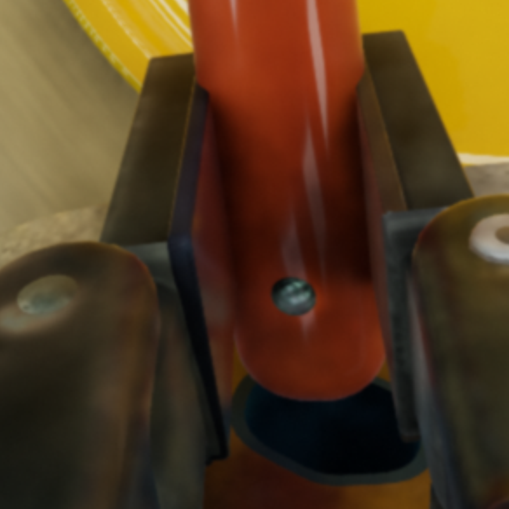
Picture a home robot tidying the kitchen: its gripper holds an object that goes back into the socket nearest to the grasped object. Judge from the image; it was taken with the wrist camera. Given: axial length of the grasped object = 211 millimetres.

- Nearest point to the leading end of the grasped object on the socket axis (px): (335, 401)
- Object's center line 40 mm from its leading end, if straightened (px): (369, 55)
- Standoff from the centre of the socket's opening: 2.2 mm
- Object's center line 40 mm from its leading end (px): (278, 60)
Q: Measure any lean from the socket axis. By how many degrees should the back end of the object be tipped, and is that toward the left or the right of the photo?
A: 13°, toward the right.
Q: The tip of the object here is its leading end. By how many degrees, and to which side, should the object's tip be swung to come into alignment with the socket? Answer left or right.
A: 13 degrees, left
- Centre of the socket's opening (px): (333, 418)
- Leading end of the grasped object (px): (319, 385)
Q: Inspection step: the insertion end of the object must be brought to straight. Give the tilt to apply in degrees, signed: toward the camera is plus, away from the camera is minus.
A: 4°
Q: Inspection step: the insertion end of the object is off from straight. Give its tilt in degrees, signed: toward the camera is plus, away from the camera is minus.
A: -4°
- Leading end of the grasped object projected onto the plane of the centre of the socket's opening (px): (316, 402)
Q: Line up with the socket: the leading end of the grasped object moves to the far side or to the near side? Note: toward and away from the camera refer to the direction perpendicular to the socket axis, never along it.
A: Near side
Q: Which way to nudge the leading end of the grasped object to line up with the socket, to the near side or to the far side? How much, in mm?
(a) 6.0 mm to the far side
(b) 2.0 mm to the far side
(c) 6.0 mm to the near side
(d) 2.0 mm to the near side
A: d
